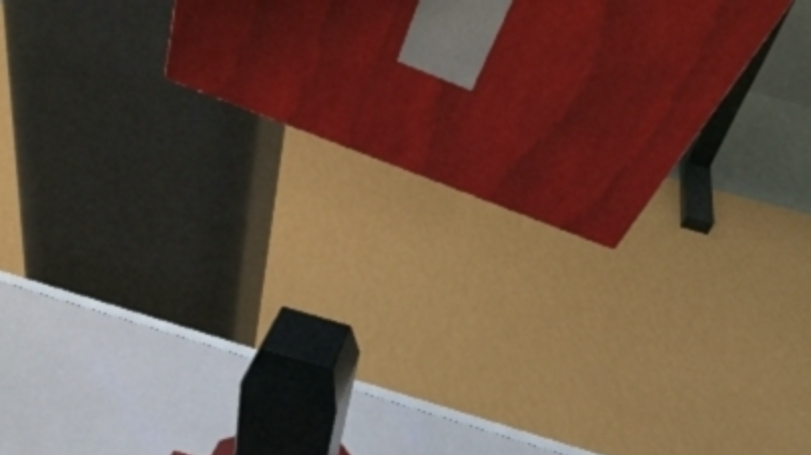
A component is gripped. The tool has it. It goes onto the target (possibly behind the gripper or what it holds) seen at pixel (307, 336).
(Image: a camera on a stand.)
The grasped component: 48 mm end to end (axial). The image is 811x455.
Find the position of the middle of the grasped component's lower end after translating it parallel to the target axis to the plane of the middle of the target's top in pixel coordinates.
[357, 360]
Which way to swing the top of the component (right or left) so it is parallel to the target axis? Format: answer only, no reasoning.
Left
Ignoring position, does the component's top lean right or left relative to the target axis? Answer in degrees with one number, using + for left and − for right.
-9
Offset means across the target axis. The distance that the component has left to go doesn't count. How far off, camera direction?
2 mm too close to the camera.
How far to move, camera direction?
2 mm away from the camera.
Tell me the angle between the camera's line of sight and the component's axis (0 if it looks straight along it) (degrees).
62 degrees
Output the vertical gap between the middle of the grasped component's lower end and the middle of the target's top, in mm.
30 mm
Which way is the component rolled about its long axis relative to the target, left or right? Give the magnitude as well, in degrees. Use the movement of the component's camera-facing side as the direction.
Right, 10 degrees
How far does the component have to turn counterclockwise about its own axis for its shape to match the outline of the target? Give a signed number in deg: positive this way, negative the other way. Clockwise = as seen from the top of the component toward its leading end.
-10
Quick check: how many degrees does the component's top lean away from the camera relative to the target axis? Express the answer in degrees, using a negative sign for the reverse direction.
-4
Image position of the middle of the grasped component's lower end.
[410, 112]
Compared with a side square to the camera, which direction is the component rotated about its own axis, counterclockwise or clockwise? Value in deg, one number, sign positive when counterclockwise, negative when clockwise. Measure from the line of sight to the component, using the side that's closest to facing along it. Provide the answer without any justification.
4
